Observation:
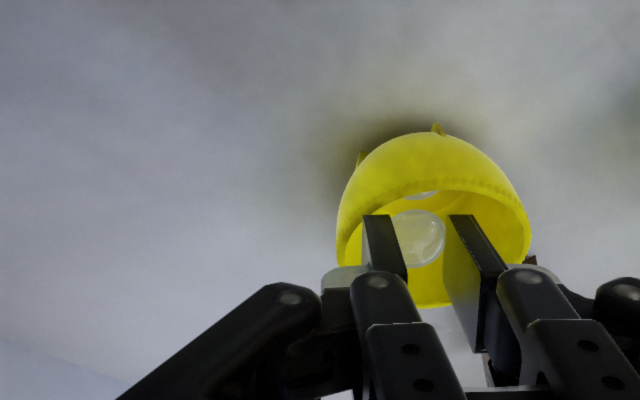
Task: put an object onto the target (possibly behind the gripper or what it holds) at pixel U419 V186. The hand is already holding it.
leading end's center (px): (411, 233)
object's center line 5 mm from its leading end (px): (414, 245)
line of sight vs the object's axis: 42°
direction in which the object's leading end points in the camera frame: [-0.03, -0.61, 0.79]
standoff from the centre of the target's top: 25.5 mm
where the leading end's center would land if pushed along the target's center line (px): (400, 173)
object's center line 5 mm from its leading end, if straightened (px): (414, 246)

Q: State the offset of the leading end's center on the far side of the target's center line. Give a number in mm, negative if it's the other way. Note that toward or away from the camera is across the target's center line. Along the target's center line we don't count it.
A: -7.4

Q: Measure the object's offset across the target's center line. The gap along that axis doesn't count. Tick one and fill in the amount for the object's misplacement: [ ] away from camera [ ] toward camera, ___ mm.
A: Toward camera, 7.4 mm

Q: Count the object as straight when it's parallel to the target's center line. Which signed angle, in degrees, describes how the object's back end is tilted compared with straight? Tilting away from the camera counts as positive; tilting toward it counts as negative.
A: -8°

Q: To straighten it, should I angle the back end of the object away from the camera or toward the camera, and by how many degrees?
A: Away from the camera, 8 degrees
